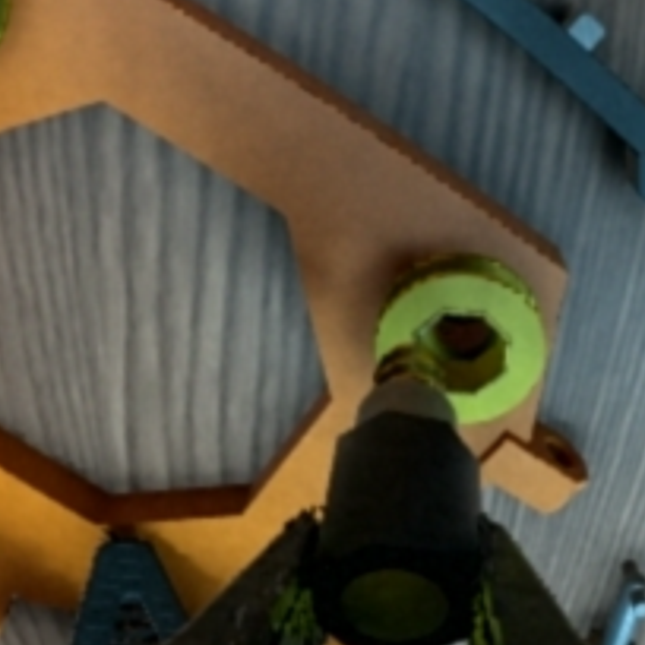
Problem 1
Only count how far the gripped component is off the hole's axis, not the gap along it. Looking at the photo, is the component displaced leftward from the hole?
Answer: Yes
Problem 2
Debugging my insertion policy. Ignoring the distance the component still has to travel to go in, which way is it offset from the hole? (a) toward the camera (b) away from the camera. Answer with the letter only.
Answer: a
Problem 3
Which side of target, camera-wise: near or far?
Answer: Near.
